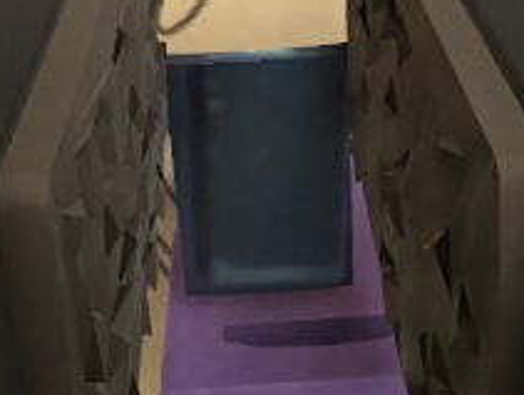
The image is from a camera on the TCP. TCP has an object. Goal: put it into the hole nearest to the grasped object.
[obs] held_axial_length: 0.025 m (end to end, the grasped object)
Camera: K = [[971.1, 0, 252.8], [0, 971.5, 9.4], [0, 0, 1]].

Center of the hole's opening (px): (320, 332)
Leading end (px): (269, 289)
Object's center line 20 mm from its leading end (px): (258, 100)
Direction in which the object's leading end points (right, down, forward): [0.06, 0.92, 0.40]
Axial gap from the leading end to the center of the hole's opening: 2.4 mm
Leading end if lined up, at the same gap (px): (319, 311)
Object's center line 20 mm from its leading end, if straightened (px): (256, 99)
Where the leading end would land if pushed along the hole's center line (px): (271, 309)
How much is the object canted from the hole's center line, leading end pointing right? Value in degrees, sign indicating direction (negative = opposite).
0
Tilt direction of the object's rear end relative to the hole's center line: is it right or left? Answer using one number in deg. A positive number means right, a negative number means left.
0
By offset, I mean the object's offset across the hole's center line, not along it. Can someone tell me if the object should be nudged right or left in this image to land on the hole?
It should be nudged right.
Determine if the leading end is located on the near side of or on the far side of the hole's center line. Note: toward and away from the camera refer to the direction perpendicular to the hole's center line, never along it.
Far side
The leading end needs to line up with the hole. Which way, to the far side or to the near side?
Near side
